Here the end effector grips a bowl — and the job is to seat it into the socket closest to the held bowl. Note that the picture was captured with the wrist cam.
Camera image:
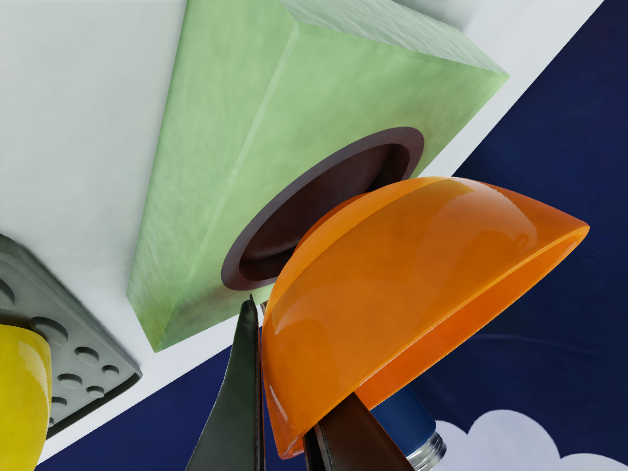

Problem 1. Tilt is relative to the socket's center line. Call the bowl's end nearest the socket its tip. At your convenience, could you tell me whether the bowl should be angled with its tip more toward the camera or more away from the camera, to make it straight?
Toward
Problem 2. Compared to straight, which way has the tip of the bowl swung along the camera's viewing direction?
Away from the camera
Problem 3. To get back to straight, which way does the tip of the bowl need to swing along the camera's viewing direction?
Toward the camera
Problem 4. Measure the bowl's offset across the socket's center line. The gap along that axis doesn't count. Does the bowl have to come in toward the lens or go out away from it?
in
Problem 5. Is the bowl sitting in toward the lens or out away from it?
out
